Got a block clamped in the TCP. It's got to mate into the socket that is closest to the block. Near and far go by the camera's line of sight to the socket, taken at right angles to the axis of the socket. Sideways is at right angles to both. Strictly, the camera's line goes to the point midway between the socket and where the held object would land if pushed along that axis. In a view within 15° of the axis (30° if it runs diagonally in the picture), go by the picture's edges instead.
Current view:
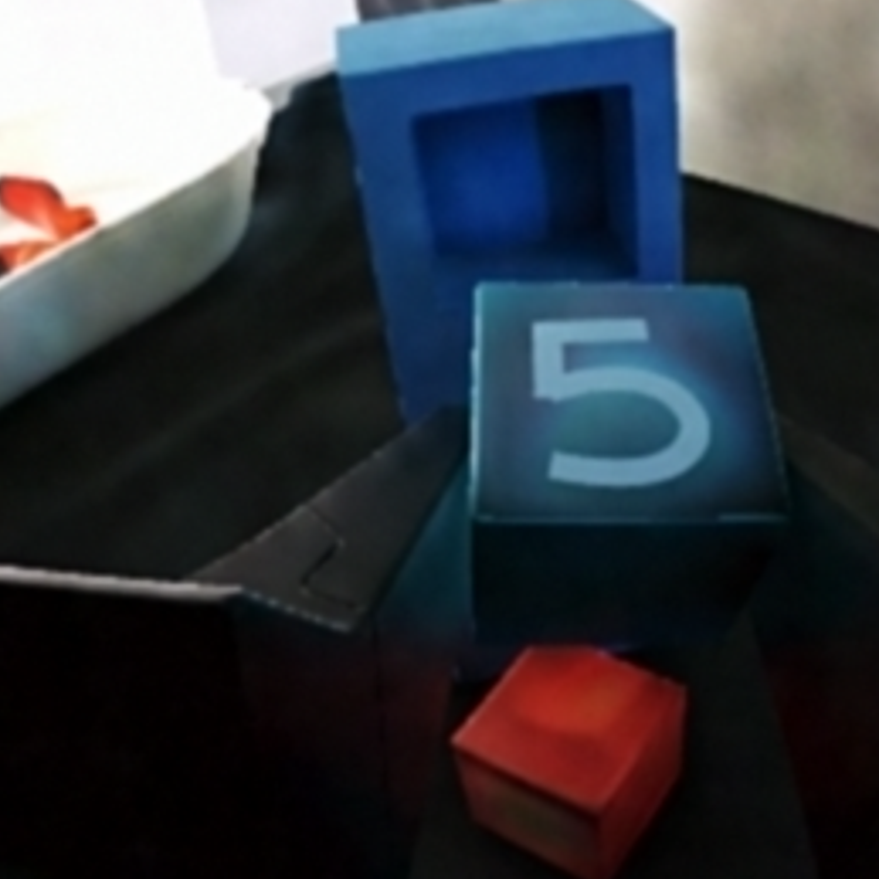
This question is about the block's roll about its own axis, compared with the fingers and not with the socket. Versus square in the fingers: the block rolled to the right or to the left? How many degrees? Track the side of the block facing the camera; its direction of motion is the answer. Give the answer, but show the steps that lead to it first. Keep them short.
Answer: Across its leading end, its midline runs from [476, 366] to [721, 369]
Square in the fingers, that would run from [476, 367] to [721, 368]
So it's rolled about 1° to the right
Answer: right, 1°
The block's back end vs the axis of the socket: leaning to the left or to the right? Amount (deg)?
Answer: left, 16°
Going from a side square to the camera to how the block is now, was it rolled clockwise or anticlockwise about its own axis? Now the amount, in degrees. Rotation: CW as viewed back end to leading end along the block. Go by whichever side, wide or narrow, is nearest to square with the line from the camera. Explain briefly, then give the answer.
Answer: Across its leading end, its midline runs from [476, 366] to [721, 369]
Square to the camera, that would run from [478, 377] to [723, 357]
So it's rolled about 9° clockwise
Answer: clockwise, 9°
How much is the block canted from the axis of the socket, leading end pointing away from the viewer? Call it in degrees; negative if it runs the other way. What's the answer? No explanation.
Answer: -12
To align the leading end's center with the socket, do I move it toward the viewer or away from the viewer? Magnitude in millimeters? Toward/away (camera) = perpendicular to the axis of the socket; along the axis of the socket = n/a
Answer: toward, 6.6 mm
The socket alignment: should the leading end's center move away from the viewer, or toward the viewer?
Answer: toward
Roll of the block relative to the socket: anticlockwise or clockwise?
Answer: clockwise
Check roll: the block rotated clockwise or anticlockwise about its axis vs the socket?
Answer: clockwise
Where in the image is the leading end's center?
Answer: [600, 367]
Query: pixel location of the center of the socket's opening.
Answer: [531, 200]
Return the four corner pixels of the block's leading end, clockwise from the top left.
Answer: [476, 279], [746, 284], [699, 439], [477, 437]
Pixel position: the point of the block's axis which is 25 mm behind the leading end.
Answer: [614, 551]
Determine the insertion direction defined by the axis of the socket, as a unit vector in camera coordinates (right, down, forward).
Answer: [-0.13, -0.55, 0.83]
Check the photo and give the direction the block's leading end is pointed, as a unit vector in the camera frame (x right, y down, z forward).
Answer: [0.03, -0.77, 0.63]
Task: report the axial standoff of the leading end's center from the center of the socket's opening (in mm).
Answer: 35.5 mm
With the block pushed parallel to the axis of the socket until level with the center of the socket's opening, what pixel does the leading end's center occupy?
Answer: [539, 239]
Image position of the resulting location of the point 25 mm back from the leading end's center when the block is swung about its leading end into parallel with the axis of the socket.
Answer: [663, 504]
